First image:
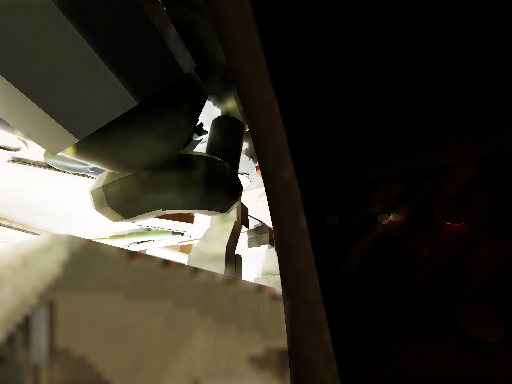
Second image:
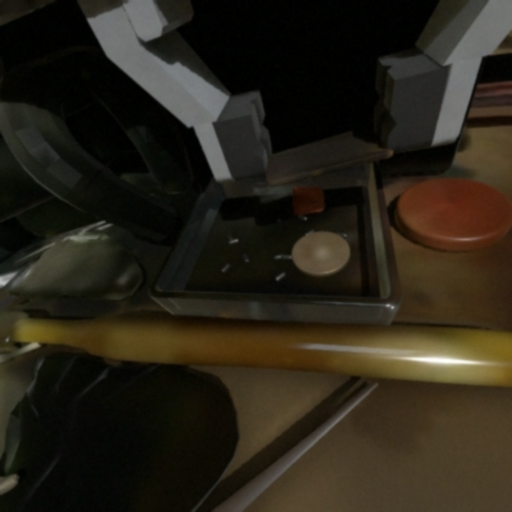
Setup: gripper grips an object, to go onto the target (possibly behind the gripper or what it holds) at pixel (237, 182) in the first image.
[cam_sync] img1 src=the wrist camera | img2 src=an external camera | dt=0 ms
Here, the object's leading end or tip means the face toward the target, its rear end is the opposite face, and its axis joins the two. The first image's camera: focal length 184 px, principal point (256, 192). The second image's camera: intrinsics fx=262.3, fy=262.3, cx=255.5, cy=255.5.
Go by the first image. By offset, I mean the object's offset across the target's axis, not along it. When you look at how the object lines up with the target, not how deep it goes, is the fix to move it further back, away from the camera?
No
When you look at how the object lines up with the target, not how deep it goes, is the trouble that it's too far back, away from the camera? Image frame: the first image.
Yes
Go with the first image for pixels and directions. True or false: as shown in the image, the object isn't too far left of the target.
True
